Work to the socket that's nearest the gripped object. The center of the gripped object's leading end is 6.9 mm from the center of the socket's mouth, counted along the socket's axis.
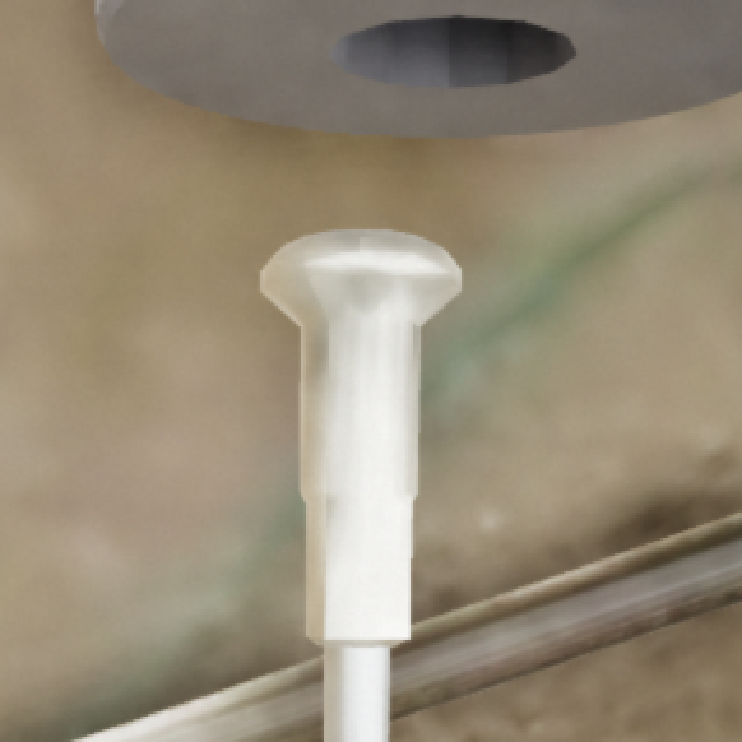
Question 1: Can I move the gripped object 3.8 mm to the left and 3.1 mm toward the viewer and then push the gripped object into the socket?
Not yet. That move goes the wrong way. Move the gripped object 3.8 mm to the right and 3.1 mm toward the viewer. Then slide it straight in.
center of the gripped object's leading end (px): (361, 236)
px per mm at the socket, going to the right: 23.4
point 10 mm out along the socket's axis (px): (445, 297)
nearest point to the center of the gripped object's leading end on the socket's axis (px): (447, 224)
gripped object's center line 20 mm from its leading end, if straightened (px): (353, 674)
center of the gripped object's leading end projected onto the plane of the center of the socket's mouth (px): (364, 75)
